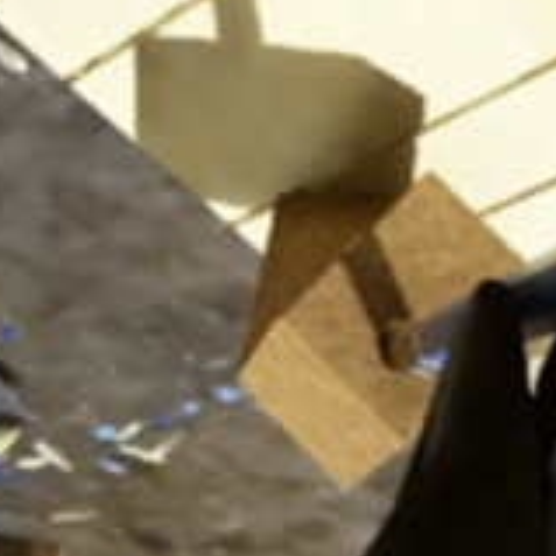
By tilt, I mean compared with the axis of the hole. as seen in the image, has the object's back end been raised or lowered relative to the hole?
it's been lowered.
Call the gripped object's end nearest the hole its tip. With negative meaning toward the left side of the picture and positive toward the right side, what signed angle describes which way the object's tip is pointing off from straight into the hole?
+6°
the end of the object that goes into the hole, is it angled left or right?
right
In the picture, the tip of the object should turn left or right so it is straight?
left
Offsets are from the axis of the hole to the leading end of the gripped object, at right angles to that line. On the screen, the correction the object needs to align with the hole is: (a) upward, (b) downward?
(a) upward
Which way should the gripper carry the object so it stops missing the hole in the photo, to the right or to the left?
It should carry it to the left.
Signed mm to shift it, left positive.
1.2 mm
